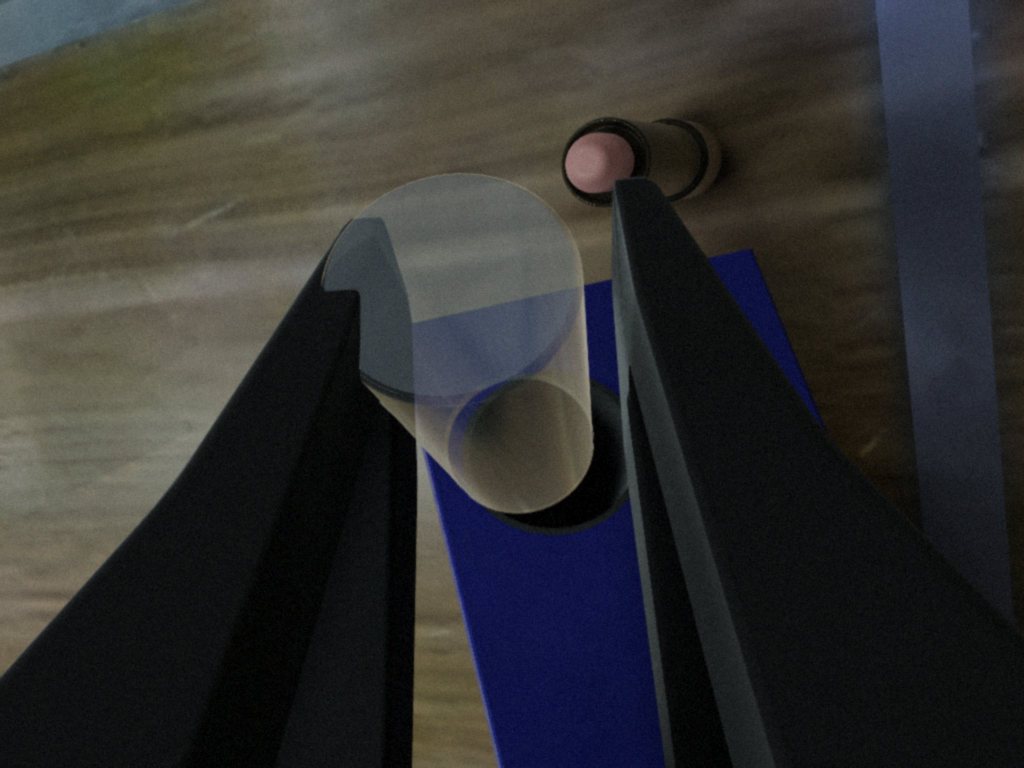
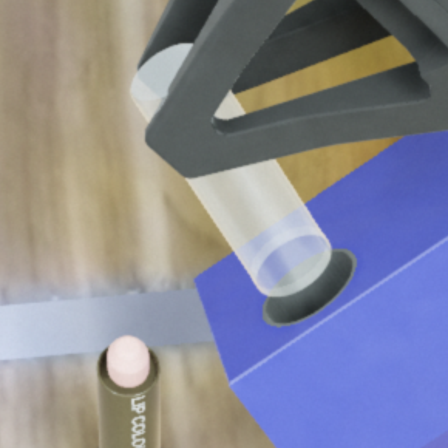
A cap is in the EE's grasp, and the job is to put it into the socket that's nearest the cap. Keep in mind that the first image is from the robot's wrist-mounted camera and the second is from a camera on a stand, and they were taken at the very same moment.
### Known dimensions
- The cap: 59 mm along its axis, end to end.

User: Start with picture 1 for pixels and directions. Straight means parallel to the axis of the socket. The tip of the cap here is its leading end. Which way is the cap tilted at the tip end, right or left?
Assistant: Right

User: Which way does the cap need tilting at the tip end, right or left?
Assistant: Left

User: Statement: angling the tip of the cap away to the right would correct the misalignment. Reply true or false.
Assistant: false

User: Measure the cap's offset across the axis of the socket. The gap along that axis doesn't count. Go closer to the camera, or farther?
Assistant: Farther.

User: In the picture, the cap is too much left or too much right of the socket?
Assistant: Too much left

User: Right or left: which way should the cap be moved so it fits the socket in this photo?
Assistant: right

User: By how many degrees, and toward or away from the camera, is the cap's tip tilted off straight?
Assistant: 7 degrees, away from the camera.

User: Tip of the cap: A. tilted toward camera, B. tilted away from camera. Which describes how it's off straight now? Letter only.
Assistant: B

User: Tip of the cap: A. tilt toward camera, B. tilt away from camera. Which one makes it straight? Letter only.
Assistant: A
